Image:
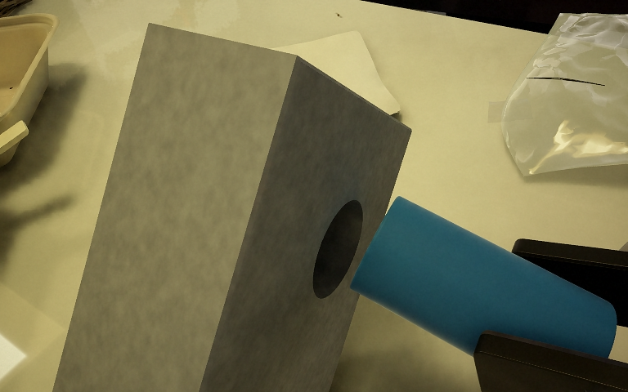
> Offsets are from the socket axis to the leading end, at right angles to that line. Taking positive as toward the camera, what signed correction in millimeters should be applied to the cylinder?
-3 mm
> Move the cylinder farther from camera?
Yes
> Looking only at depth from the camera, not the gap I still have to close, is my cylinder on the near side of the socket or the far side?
It's on the near side.
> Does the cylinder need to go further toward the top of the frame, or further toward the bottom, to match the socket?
Further toward the bottom
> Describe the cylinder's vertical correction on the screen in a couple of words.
Move it down
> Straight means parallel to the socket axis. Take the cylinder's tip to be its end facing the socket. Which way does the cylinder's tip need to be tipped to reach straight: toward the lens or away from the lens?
Away from the lens, by 14°.
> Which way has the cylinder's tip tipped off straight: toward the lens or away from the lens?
Toward the lens, by 14°.
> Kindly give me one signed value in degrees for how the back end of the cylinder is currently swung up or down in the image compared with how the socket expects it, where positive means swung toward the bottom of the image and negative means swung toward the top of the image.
+7°
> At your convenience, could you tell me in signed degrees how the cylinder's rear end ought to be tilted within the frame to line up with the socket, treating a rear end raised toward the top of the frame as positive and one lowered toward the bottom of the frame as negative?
+7°
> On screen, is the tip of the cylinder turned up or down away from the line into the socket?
up
